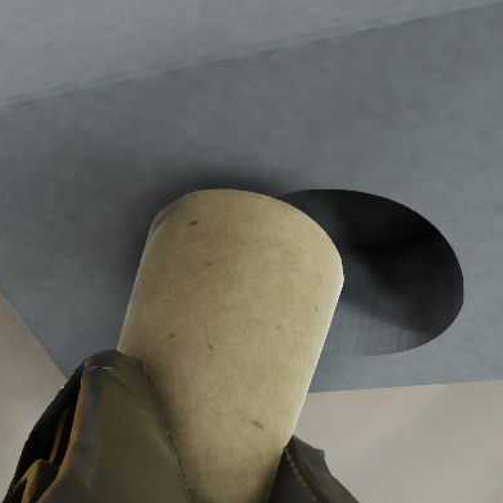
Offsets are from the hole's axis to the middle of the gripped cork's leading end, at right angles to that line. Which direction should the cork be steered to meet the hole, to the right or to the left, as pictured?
It should be steered to the right.
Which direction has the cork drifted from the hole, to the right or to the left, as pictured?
It has drifted to the left.
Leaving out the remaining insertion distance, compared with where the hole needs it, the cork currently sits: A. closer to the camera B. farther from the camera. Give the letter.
A
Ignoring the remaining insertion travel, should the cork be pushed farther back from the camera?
Yes.
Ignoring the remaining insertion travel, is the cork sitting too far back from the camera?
No.
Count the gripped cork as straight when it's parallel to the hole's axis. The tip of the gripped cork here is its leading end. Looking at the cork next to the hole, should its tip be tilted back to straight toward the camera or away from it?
Its tip should be tilted back away from the camera.
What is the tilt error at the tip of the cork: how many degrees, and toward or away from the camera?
4° toward the camera
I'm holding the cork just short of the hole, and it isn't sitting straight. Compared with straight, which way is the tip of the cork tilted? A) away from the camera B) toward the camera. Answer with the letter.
B
